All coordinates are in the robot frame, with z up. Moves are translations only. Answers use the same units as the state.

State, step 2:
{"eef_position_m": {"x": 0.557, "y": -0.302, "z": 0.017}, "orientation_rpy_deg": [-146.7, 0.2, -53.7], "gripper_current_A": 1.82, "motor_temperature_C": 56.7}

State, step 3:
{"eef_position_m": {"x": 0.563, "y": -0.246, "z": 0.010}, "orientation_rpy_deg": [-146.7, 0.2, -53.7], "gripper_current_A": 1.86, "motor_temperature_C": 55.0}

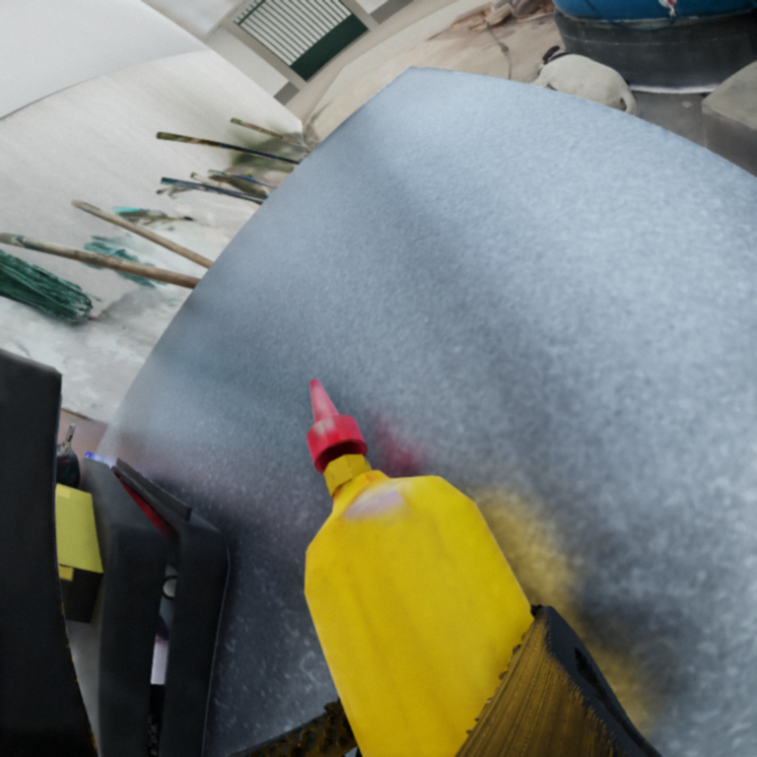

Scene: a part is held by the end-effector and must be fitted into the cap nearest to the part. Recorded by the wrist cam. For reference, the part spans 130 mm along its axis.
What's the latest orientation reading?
[-146.7, 0.2, -53.7]

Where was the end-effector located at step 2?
{"x": 0.557, "y": -0.302, "z": 0.017}

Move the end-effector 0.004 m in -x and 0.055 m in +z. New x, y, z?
{"x": 0.559, "y": -0.246, "z": 0.065}
